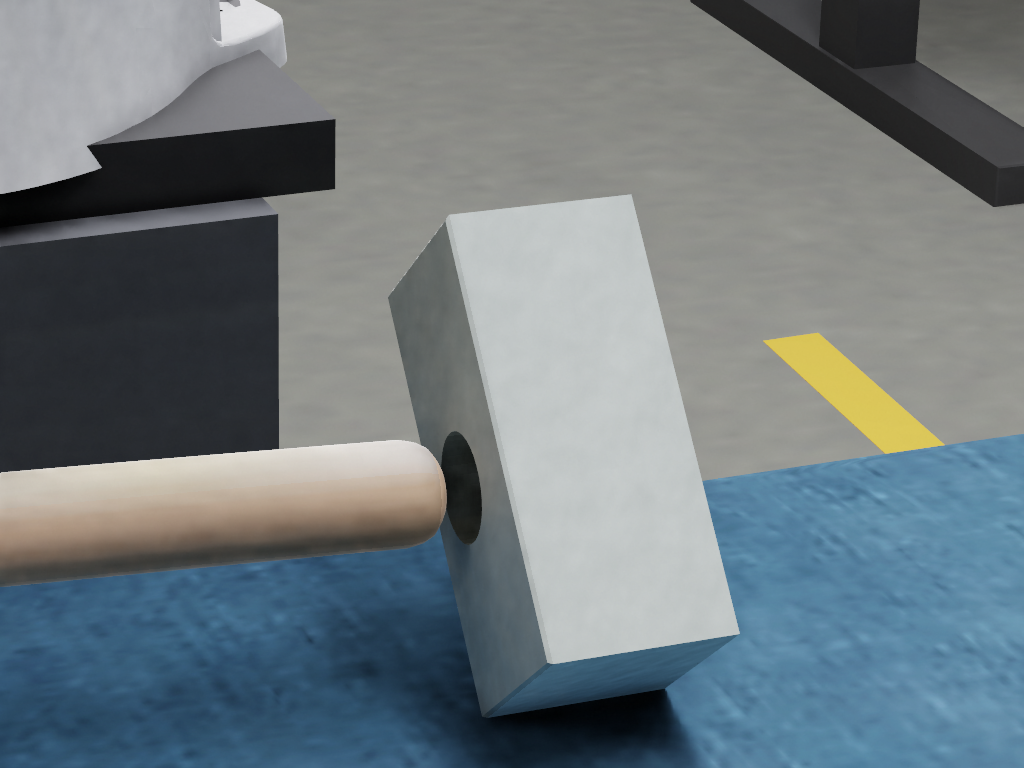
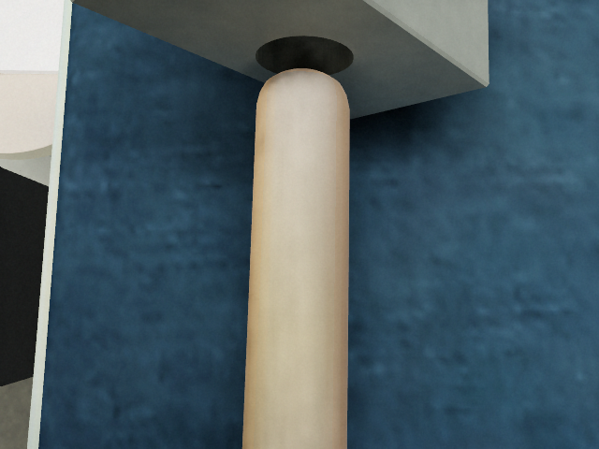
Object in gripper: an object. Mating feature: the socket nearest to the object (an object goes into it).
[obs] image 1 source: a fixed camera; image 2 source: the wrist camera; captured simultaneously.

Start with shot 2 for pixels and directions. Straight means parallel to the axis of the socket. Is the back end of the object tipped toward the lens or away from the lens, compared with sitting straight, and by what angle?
Toward the lens, 3°
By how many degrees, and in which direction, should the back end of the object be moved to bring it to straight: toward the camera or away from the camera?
3°, away from the camera
